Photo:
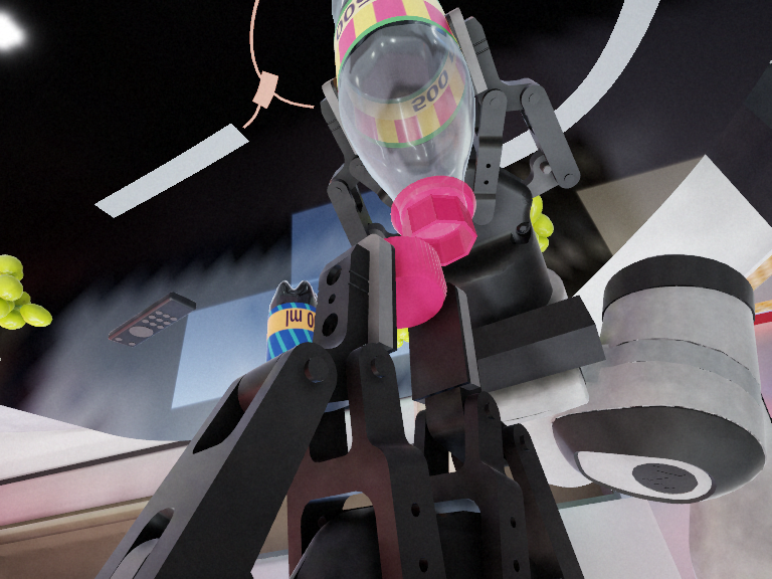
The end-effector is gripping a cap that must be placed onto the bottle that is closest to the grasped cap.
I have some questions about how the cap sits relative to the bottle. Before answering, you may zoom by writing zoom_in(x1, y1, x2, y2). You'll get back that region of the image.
zoom_in(290, 180, 530, 420)
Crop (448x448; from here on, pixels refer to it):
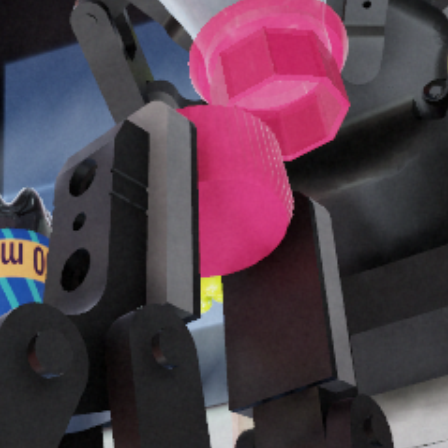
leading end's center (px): (198, 165)
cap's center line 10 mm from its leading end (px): (206, 206)
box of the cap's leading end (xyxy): [117, 104, 279, 217]
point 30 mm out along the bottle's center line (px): (318, 255)
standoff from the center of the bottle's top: 5.6 mm
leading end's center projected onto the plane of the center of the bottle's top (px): (194, 142)

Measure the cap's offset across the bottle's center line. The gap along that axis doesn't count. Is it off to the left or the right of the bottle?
left

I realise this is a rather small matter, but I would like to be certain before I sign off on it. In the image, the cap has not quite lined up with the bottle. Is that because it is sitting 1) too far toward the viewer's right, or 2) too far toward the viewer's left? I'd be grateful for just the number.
2

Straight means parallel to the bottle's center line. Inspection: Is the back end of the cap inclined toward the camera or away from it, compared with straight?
The back end is inclined 4° toward the camera.

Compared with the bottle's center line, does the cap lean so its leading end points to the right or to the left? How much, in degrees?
1° left
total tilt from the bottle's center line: 4°
